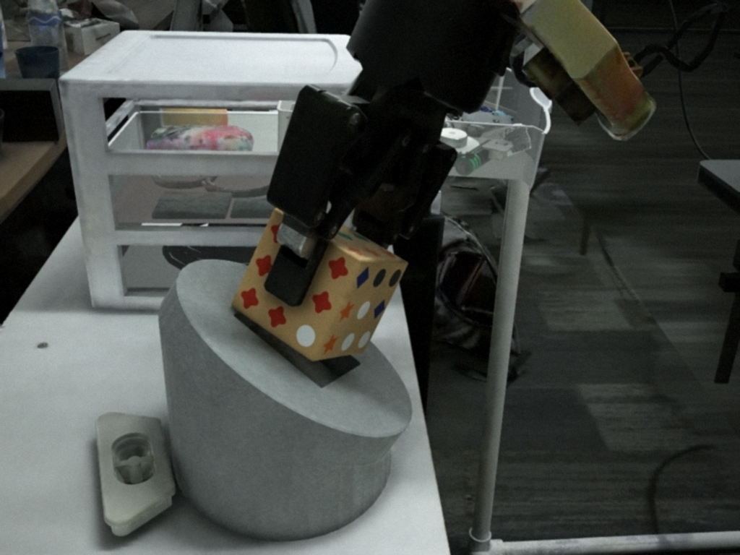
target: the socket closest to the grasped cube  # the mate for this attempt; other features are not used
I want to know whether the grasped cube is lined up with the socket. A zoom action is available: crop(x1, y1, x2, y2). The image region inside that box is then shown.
crop(170, 180, 400, 410)
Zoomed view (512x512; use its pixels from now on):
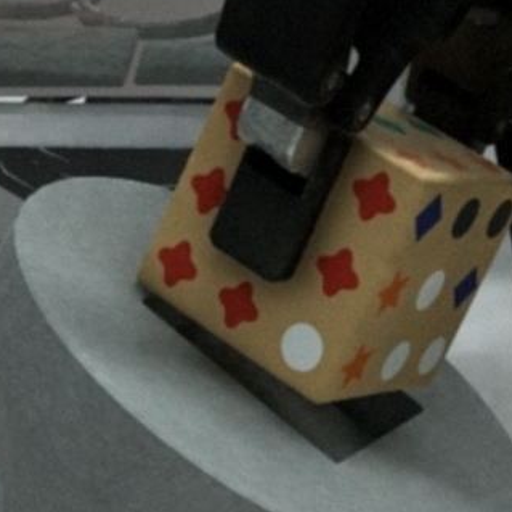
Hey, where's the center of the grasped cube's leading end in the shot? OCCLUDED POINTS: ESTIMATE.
(286, 335)
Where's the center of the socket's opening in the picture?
(290, 357)
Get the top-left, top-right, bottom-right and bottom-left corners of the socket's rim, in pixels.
(139, 300), (250, 266), (426, 409), (336, 465)
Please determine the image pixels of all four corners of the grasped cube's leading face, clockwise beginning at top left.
(131, 279), (262, 274), (432, 386), (316, 406)
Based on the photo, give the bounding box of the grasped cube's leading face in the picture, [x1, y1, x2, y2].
[131, 274, 432, 406]
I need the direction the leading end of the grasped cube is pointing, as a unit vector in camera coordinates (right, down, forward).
[-0.43, 0.88, 0.21]
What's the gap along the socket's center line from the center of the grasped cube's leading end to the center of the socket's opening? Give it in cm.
0.5 cm
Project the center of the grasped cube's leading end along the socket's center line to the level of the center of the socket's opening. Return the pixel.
(276, 351)
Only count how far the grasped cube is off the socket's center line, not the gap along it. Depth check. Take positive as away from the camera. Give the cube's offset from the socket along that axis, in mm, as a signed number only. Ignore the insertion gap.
-2
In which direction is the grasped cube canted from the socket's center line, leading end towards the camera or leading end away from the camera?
towards
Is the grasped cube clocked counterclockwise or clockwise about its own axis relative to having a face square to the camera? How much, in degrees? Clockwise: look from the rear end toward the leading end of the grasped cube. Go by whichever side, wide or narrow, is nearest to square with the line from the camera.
clockwise, 27°
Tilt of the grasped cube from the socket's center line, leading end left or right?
right
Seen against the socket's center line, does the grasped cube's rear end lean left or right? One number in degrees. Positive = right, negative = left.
-8
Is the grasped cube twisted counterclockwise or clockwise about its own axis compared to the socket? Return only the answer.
clockwise
